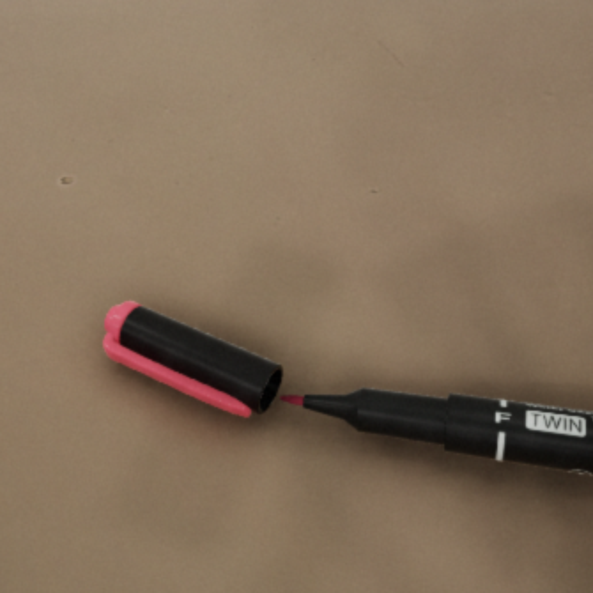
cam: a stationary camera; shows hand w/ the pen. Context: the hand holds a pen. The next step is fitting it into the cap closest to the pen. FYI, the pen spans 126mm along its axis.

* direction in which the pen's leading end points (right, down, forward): [-0.93, -0.08, 0.36]
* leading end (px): [279, 397]
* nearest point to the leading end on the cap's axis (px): [278, 393]
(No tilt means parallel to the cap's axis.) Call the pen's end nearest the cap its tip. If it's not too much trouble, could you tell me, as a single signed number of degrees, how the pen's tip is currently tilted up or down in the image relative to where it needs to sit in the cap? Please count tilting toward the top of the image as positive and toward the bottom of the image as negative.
-16°
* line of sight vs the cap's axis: 74°
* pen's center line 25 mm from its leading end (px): [411, 416]
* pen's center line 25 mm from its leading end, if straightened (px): [402, 453]
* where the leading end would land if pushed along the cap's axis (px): [272, 394]
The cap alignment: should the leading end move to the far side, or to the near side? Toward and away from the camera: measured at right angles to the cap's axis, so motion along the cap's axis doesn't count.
near side
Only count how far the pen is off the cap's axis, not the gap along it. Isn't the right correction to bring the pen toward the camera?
Yes
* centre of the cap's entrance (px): [270, 389]
